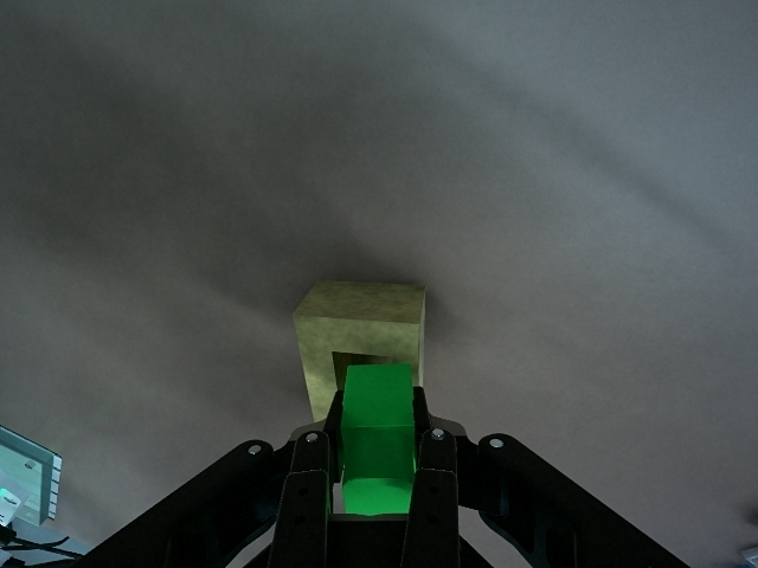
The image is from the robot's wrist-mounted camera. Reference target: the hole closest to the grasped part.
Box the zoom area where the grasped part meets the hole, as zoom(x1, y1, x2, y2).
zoom(300, 300, 540, 540)
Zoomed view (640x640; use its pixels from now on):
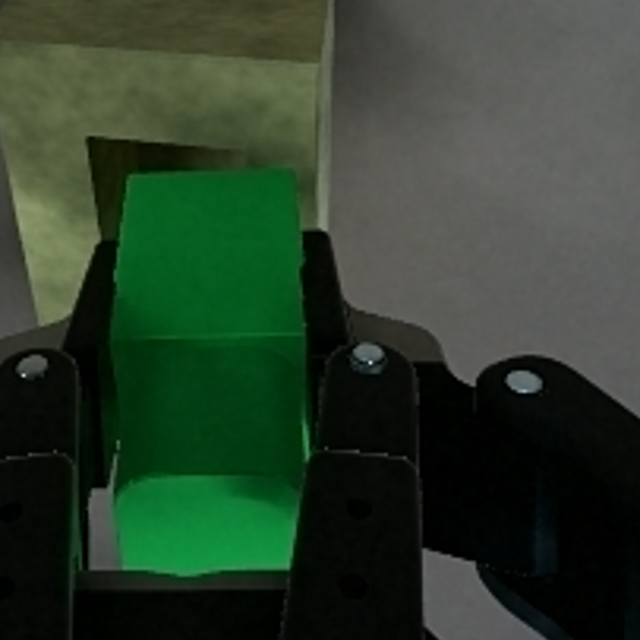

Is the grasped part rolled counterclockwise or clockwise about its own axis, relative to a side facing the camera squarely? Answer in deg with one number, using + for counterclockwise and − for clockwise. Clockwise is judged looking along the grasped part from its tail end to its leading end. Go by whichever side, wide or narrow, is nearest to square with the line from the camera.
3.1

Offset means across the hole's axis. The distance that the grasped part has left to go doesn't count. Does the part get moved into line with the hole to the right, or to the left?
left

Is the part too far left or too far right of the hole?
right

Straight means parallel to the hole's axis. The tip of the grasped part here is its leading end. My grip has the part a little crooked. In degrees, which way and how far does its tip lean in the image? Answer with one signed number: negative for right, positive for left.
9.7°

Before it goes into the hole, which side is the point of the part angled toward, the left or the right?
It's angled toward the left.

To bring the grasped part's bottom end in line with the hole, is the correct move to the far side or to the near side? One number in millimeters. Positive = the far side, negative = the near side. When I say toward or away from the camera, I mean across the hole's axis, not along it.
2.0

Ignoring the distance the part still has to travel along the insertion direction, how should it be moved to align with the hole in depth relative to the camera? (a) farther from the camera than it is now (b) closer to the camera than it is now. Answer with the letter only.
a

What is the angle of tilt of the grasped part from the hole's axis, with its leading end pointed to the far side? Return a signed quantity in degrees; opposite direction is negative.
2.9

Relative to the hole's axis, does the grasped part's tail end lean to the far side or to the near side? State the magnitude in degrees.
near side, 2.9°

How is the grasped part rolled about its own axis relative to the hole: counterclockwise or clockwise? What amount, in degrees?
counterclockwise, 0.5°

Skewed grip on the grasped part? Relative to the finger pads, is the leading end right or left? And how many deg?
left, 0.5°

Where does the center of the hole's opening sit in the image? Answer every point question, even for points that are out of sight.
[175, 260]

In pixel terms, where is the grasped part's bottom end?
[219, 288]

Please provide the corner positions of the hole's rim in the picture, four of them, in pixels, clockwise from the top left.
[85, 135], [246, 150], [253, 369], [116, 350]

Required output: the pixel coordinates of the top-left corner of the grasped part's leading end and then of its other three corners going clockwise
[127, 172], [294, 166], [297, 387], [155, 391]

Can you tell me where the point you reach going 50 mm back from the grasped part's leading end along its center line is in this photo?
[217, 550]

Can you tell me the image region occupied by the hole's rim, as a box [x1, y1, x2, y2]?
[85, 135, 253, 369]

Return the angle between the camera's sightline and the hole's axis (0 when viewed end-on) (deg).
49.7°

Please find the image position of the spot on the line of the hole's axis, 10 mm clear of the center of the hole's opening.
[164, 299]

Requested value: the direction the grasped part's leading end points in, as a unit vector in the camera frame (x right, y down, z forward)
[0.01, -0.47, 0.88]

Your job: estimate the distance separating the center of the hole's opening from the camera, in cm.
19.8 cm

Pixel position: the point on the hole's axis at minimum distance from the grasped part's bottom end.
[169, 281]

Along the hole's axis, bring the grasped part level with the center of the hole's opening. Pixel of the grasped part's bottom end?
[224, 267]
